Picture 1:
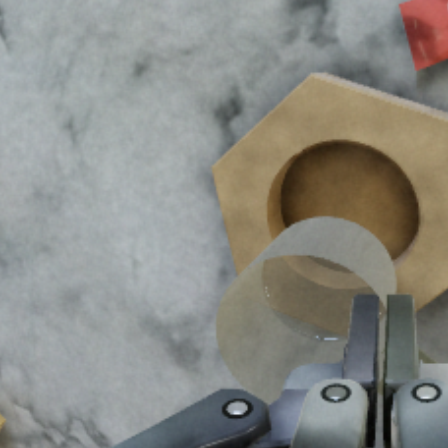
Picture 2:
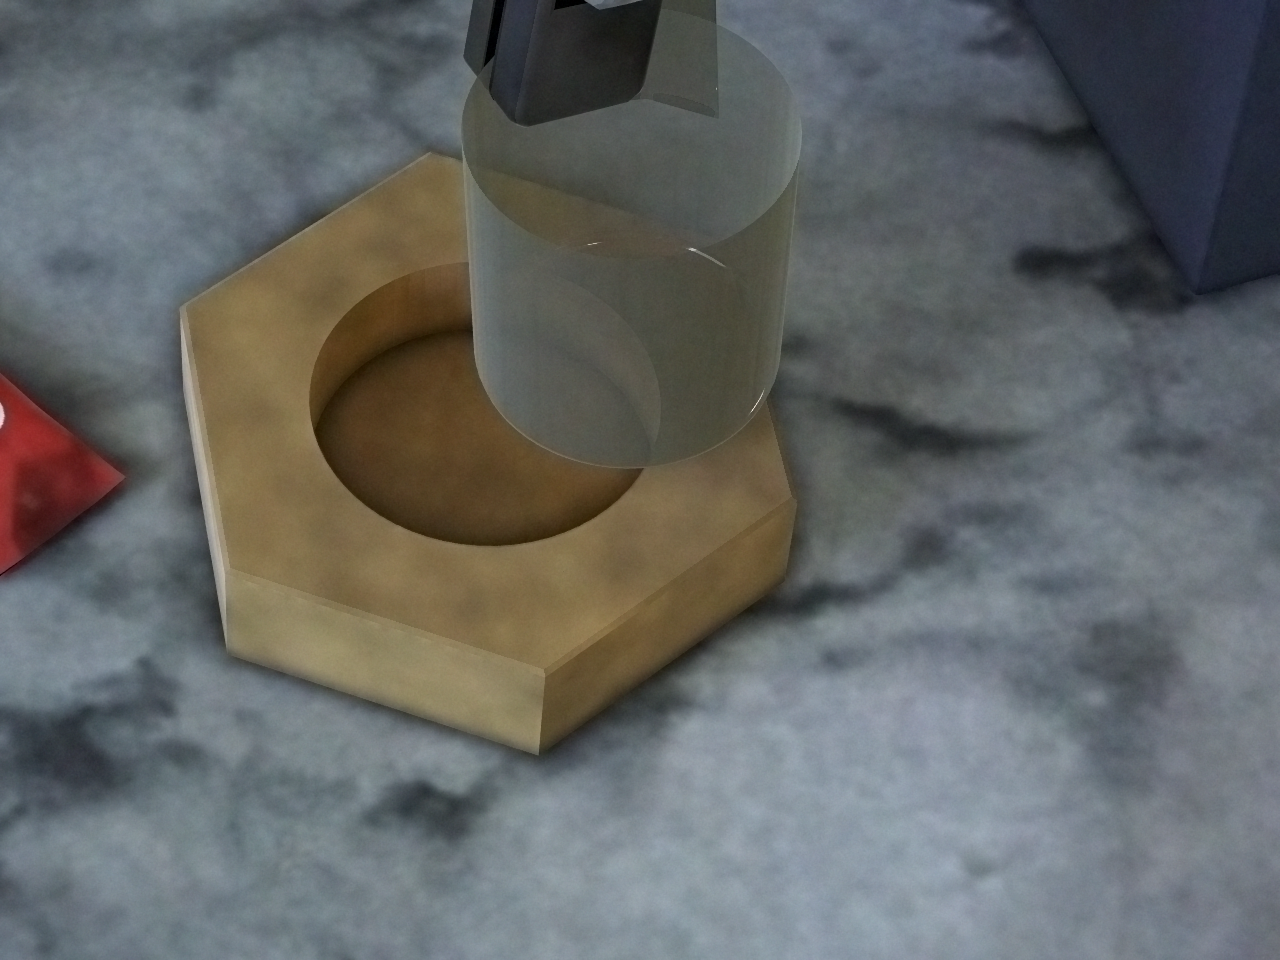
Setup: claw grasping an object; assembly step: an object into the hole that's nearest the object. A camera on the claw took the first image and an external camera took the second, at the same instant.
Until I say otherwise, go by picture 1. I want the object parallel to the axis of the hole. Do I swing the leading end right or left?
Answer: right
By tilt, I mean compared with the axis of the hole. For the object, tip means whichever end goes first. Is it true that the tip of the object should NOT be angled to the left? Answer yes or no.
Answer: yes
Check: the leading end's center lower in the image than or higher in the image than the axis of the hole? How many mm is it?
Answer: 20.9 mm lower
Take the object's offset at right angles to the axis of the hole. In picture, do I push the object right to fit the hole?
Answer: Yes
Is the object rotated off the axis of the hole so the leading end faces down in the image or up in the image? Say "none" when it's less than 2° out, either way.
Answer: none
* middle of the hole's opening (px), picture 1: (341, 216)
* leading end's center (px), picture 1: (328, 279)
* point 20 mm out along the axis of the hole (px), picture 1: (328, 233)
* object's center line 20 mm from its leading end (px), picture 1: (319, 301)
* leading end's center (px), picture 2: (627, 354)
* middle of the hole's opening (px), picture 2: (485, 400)
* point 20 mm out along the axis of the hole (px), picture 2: (490, 315)
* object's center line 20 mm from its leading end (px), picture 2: (628, 263)
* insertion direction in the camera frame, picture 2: [-0.06, 0.57, 0.82]
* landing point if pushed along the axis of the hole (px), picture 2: (625, 366)
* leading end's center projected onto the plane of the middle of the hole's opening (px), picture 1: (330, 276)
